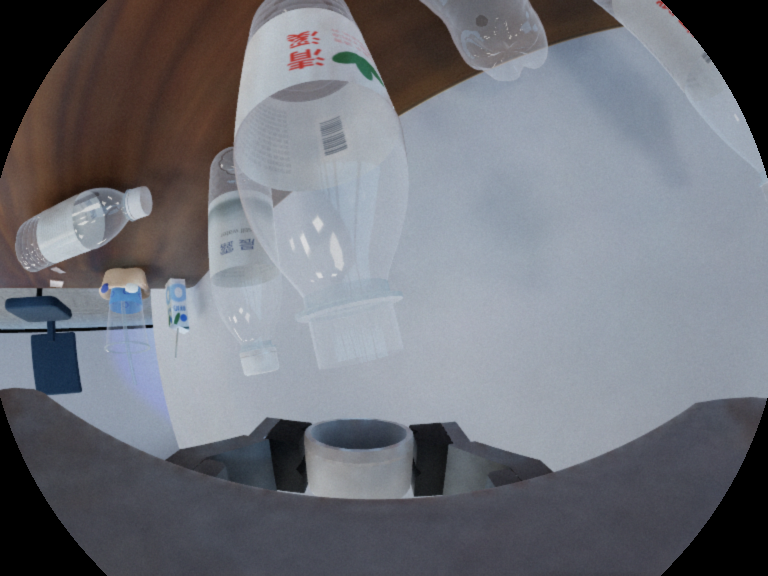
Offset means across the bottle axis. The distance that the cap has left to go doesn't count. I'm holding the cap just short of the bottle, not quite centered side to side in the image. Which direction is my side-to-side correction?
Rightward.
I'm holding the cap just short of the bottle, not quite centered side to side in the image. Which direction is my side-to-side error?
Leftward.
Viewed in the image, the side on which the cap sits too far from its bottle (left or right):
Left
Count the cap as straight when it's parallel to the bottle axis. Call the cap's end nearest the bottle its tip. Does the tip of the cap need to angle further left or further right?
Further left
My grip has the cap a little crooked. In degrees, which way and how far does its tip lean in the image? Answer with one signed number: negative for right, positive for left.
-14°
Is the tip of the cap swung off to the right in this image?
Yes.
